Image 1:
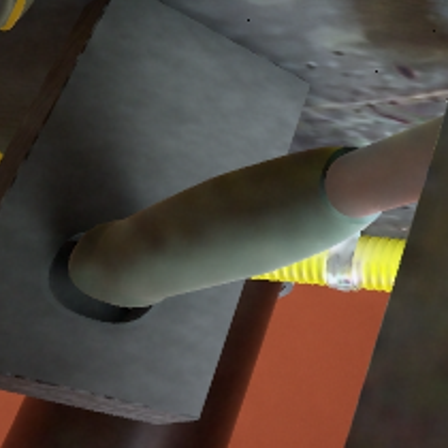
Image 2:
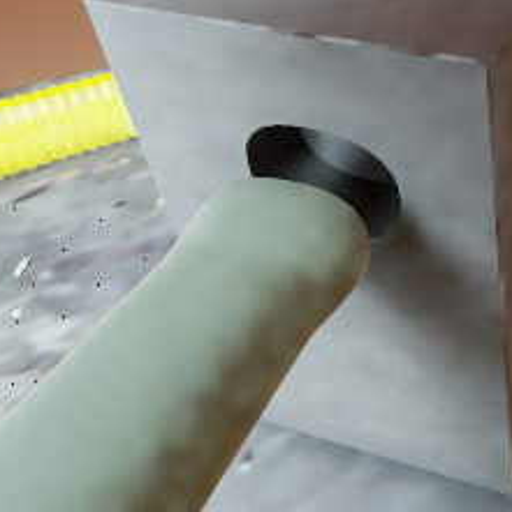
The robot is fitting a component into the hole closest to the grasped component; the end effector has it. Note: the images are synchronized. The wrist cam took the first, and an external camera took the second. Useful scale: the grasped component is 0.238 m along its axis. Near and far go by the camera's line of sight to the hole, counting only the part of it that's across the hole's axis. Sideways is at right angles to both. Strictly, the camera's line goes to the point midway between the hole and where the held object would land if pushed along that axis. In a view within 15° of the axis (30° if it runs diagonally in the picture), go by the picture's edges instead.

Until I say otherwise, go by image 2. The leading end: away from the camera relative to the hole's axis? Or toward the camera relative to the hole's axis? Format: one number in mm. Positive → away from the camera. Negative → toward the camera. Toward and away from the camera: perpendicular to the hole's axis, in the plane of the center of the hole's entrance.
0.3
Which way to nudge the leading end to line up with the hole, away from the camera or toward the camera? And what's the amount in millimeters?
0.3 mm toward
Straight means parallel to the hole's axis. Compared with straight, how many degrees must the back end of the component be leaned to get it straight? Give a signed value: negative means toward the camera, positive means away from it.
+7°
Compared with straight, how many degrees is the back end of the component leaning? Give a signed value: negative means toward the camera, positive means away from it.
-7°
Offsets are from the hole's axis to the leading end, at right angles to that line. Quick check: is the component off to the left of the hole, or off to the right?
It's off to the right.
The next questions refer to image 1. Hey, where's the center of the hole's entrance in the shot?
(108, 276)
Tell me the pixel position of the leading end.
(121, 266)
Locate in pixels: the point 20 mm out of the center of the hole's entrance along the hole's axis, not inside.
(142, 265)
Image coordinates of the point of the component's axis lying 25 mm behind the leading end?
(153, 255)
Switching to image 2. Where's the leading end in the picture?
(299, 224)
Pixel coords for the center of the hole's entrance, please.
(322, 183)
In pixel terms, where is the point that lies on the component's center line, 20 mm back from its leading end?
(224, 317)
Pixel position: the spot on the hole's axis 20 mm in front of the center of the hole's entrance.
(248, 268)
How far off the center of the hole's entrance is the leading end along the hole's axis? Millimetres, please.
8.9 mm
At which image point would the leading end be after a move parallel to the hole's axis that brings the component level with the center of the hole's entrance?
(329, 189)
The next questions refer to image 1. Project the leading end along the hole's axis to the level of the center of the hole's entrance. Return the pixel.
(106, 271)
